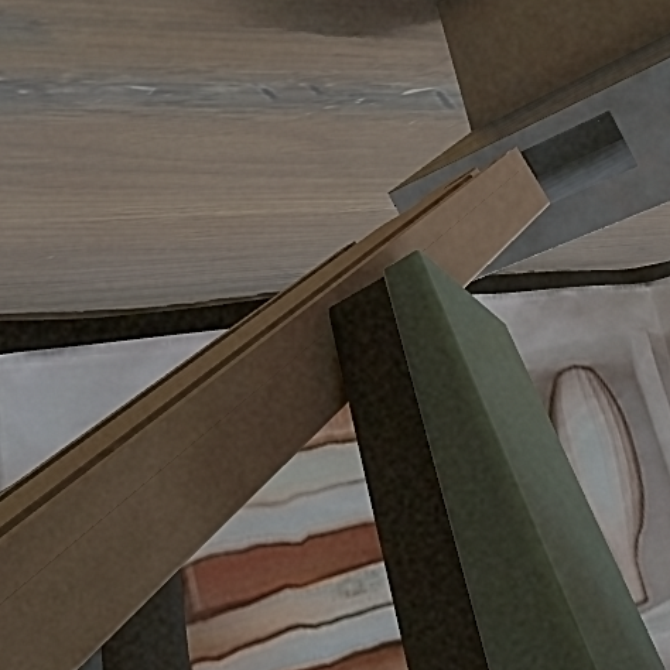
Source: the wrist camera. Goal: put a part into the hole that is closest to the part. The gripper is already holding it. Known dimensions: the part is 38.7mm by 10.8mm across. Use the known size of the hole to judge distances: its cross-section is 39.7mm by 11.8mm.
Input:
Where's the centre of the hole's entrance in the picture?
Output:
(536, 177)

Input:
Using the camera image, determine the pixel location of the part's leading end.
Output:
(474, 199)

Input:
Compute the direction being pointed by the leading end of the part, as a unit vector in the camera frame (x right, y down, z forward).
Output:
[0.41, -0.32, 0.86]

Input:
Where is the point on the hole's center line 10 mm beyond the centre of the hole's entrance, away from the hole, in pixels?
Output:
(516, 195)

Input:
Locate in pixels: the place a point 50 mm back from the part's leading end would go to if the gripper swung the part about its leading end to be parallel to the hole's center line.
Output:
(338, 315)

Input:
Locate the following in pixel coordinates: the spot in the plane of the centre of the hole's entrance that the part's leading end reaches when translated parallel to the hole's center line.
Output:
(515, 164)

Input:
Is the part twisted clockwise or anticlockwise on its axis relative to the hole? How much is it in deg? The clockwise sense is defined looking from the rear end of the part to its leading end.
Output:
Anticlockwise, 4 degrees

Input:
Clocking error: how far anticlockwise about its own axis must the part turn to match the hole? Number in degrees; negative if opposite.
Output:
-4

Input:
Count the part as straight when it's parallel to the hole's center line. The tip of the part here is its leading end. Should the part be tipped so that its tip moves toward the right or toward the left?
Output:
Its tip should move toward the right.

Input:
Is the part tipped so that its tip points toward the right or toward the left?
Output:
Its tip points toward the left.

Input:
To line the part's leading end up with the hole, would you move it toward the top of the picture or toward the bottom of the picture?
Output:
Down

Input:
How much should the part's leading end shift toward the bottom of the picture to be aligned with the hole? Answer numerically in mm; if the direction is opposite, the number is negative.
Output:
1.9

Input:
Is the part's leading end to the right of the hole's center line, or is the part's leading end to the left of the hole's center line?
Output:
Left

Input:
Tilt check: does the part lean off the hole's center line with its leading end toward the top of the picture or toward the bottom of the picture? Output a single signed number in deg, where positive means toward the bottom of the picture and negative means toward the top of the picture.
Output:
5

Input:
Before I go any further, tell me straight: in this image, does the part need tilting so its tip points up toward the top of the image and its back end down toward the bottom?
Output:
Yes
